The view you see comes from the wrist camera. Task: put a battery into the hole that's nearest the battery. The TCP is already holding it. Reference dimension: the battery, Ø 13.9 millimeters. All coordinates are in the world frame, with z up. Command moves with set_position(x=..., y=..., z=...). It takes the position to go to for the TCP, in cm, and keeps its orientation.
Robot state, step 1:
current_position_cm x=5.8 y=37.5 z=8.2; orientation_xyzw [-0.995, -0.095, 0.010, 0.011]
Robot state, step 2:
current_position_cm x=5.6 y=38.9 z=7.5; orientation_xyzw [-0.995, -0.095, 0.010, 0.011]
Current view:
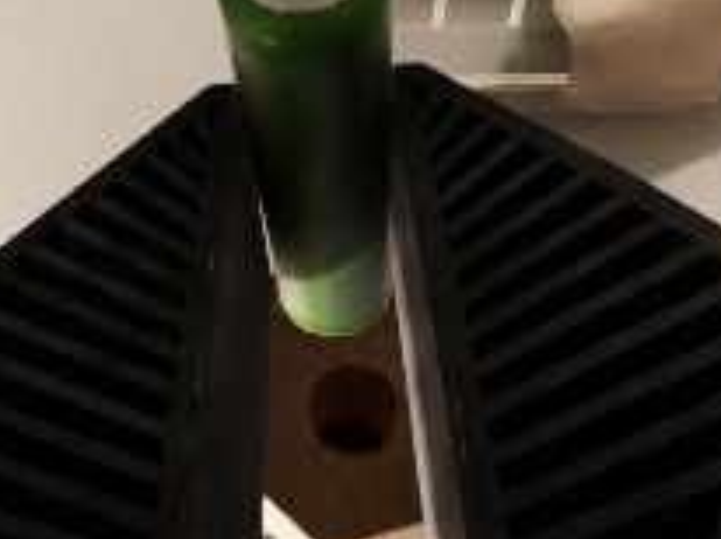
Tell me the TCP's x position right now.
5.6
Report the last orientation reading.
[-0.995, -0.095, 0.010, 0.011]
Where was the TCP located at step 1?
x=5.8 y=37.5 z=8.2
